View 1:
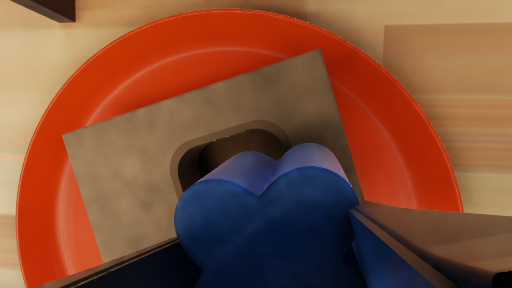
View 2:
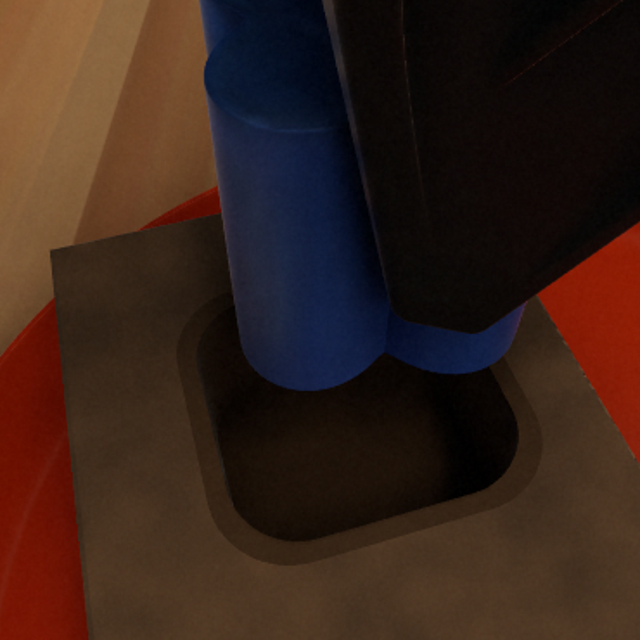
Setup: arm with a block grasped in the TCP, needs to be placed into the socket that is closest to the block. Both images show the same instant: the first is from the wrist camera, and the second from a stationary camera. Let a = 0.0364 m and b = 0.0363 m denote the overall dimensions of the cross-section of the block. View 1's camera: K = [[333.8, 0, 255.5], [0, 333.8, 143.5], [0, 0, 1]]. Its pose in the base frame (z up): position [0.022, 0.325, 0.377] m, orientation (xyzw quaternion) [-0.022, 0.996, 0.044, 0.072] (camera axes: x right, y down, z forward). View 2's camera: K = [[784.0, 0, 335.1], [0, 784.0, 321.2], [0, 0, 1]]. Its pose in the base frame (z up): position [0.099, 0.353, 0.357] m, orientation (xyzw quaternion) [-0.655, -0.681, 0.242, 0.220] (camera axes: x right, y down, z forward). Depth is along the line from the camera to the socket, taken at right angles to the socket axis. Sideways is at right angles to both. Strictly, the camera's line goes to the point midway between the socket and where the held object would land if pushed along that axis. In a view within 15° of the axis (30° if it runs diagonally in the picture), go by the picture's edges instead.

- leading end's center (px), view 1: (283, 204)
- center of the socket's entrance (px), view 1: (238, 191)
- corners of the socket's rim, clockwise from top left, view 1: (170, 153), (276, 121), (309, 231), (203, 257)
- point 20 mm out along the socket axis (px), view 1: (224, 208)
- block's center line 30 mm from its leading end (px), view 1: (274, 244)
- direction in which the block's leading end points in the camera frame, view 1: [0.15, -0.11, 0.98]
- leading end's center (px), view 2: (367, 273)
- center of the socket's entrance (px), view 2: (350, 387)
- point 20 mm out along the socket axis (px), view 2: (349, 287)
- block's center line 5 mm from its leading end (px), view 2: (368, 248)
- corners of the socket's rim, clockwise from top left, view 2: (185, 315), (433, 256), (544, 472), (242, 560)
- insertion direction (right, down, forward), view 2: [0.02, 0.62, 0.79]
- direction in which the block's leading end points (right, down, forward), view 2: [-0.01, 0.61, 0.79]
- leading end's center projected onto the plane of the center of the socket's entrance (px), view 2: (366, 298)
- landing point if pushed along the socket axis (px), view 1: (284, 200)
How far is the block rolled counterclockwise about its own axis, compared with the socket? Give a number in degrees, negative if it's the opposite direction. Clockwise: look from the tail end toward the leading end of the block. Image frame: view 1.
-9
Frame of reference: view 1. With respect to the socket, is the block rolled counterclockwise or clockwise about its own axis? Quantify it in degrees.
clockwise, 9 deg
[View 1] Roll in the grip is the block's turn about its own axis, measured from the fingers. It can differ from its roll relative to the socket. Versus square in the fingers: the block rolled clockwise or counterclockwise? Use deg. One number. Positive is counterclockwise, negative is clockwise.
-6
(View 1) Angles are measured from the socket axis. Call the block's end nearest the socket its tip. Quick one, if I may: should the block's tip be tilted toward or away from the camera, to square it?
Away
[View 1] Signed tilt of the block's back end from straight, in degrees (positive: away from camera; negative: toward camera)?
+2°
